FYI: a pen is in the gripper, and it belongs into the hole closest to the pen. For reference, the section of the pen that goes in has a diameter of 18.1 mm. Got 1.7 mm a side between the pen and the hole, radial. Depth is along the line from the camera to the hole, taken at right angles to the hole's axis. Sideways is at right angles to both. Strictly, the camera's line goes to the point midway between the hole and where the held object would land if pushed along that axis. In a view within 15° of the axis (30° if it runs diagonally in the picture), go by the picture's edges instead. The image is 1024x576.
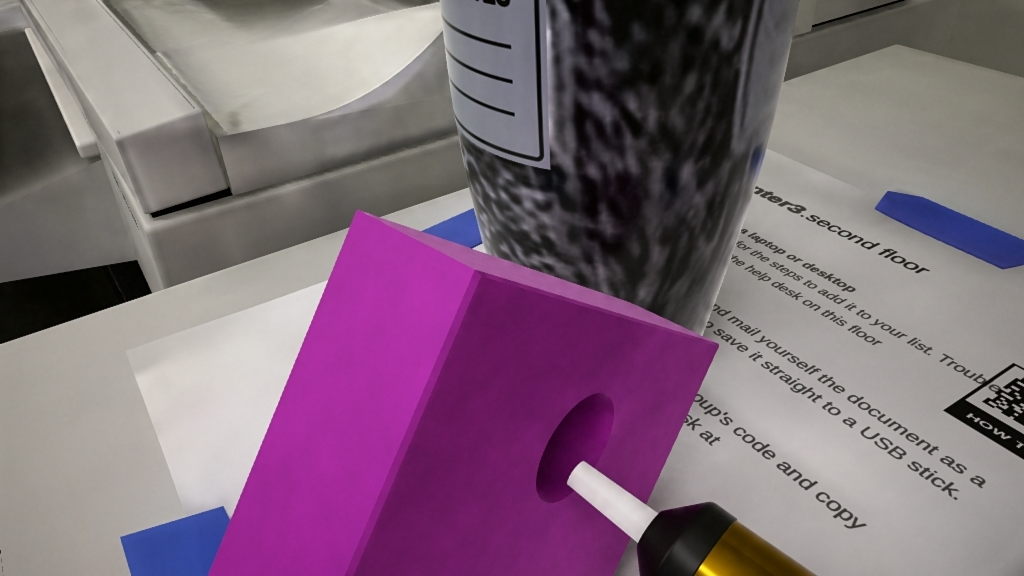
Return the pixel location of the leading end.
(576, 472)
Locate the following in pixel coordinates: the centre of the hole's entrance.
(576, 448)
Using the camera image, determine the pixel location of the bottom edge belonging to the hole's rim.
(544, 502)
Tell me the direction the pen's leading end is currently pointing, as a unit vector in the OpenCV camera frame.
[-0.75, -0.49, 0.45]
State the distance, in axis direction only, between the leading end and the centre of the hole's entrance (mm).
3.1 mm
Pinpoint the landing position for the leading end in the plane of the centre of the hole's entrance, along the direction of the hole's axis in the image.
(562, 463)
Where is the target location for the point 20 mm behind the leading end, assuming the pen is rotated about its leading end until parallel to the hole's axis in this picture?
(677, 539)
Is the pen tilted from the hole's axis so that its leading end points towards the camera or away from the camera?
Towards
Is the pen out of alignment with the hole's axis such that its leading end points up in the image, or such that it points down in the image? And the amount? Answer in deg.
Up, 4°
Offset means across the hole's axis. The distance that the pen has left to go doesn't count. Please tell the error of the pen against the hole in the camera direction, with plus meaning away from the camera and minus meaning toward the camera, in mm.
-1.9 mm
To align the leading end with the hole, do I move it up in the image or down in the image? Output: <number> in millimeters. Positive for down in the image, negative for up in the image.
-3.6
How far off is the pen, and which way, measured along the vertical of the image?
3.6 mm toward the bottom
